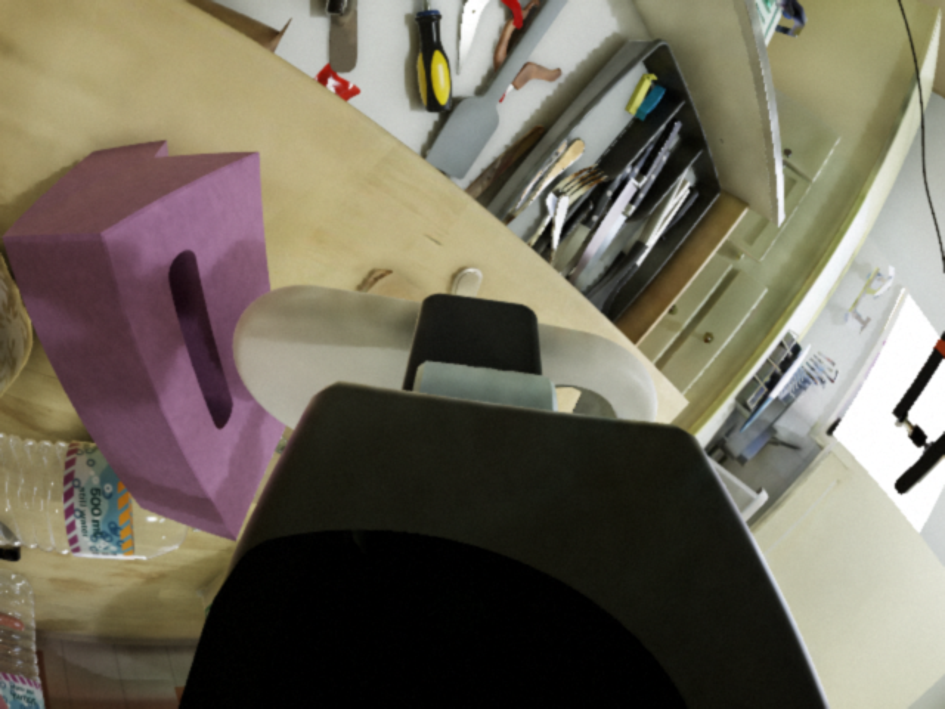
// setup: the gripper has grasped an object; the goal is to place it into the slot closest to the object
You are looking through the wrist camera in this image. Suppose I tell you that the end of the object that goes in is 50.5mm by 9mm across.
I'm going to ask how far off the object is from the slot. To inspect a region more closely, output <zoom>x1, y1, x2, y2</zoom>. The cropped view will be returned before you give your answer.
<zoom>40, 140, 420, 520</zoom>
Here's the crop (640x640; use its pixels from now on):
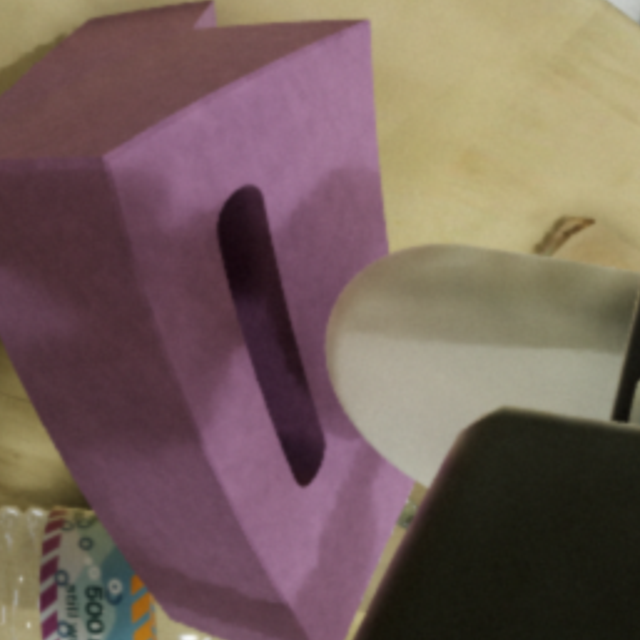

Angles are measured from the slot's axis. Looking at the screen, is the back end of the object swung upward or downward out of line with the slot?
downward

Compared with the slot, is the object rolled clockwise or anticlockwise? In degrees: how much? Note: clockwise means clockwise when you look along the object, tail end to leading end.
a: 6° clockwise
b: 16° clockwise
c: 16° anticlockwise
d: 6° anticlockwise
d

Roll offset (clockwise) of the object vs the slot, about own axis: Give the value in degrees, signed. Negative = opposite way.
-6

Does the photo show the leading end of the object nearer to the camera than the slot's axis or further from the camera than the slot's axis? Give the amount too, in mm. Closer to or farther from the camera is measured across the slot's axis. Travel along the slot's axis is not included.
5 mm further

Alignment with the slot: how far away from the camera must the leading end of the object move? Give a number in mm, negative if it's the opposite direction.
-5

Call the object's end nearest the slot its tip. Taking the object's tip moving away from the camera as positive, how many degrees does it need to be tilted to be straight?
-2°

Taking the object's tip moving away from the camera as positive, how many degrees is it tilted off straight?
2°

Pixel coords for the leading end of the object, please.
(335, 368)

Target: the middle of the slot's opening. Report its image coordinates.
(275, 353)

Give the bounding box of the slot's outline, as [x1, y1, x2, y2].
[218, 187, 325, 487]

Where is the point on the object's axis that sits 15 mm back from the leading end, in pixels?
(419, 387)

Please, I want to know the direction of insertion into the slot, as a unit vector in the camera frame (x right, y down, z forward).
[-0.99, -0.14, -0.04]

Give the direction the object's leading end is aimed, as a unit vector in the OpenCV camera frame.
[-0.98, -0.18, 0.00]

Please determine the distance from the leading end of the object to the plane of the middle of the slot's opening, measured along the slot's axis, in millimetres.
8

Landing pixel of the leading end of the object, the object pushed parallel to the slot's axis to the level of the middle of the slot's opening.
(292, 360)

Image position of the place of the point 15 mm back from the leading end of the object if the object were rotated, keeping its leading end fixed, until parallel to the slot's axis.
(421, 382)

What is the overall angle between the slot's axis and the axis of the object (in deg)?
3
